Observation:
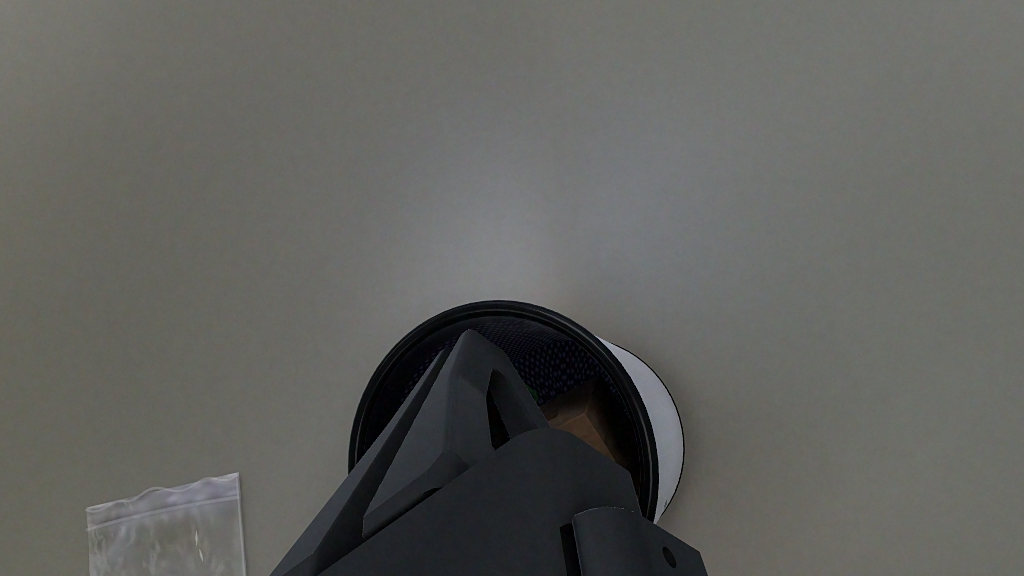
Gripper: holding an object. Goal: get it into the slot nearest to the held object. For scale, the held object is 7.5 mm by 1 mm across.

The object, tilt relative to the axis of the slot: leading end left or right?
right
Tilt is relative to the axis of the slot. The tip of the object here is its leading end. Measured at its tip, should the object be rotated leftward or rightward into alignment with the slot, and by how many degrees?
Leftward, 16°
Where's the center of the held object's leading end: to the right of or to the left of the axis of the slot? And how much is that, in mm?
right, 0.5 mm
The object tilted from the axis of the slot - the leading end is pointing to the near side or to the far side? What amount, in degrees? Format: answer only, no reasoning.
far side, 18°
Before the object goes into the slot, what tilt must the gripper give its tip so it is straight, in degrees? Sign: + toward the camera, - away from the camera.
+18°
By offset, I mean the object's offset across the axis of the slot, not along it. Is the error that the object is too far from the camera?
No
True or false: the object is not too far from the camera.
True
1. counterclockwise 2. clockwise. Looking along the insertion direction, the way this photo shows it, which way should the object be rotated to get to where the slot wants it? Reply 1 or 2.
1
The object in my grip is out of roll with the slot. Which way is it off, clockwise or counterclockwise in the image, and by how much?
Clockwise, by 11°.
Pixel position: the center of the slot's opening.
(543, 421)
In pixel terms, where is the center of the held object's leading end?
(534, 404)
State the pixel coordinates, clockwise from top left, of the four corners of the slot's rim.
(529, 425), (561, 409), (557, 416), (525, 433)
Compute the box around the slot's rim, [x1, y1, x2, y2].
[525, 409, 561, 433]
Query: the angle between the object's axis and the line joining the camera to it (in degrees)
61°
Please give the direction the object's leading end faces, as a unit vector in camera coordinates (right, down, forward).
[0.70, 0.63, 0.34]
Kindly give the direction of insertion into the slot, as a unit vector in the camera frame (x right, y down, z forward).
[0.54, 0.84, 0.03]
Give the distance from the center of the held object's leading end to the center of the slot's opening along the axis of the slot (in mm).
6.5 mm
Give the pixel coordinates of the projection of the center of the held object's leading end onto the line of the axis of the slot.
(531, 402)
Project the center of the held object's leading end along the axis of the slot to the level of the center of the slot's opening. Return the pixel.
(546, 423)
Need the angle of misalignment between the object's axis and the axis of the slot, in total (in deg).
24°
